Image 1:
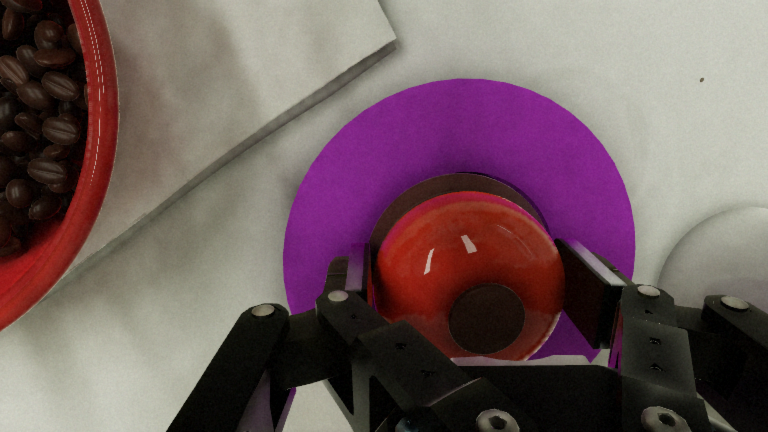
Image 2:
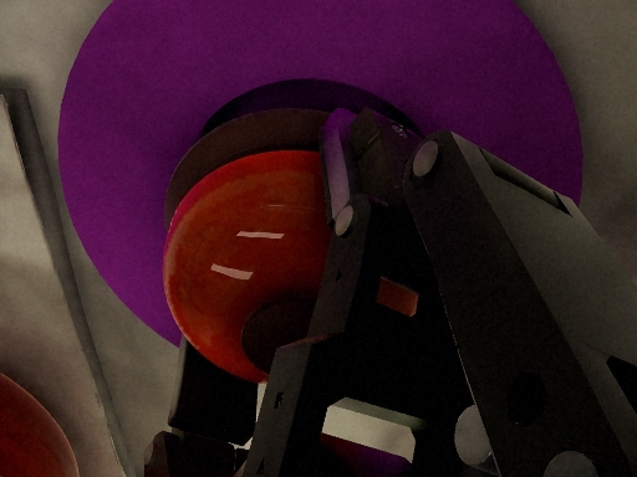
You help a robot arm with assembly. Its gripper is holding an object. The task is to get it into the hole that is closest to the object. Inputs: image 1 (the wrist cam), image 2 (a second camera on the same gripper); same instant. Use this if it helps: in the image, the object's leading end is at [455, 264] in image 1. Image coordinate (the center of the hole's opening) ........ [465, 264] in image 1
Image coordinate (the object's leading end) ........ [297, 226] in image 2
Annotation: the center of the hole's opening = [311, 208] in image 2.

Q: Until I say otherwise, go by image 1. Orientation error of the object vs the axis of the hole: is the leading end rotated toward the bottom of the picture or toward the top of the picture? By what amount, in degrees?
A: Up, 6°
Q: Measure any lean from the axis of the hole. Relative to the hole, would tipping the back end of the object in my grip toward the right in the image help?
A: Yes
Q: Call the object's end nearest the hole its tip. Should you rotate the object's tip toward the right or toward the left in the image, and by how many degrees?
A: Toward the left, 2°
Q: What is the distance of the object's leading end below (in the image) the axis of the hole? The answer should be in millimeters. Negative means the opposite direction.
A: -1
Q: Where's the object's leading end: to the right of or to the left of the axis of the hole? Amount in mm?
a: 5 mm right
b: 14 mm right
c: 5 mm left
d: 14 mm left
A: c
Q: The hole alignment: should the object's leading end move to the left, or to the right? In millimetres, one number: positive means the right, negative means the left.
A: 5
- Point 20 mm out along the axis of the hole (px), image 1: [480, 278]
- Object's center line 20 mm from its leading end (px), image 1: [467, 285]
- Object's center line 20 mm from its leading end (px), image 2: [293, 273]
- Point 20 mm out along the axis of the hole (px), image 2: [304, 247]
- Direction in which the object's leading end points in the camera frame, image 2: [0.02, -0.60, 0.80]
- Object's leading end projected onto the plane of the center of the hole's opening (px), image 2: [299, 218]
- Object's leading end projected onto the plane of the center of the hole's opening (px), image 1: [453, 261]
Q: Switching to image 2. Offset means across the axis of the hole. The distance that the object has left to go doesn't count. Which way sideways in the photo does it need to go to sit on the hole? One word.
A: right
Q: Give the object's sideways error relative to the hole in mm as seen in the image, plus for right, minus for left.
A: -3 mm
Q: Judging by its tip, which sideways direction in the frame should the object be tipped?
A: Right
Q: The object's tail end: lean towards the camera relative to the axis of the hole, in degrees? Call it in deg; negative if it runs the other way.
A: -4
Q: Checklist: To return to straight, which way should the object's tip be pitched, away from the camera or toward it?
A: The tip should be pitched 4° away from the camera.
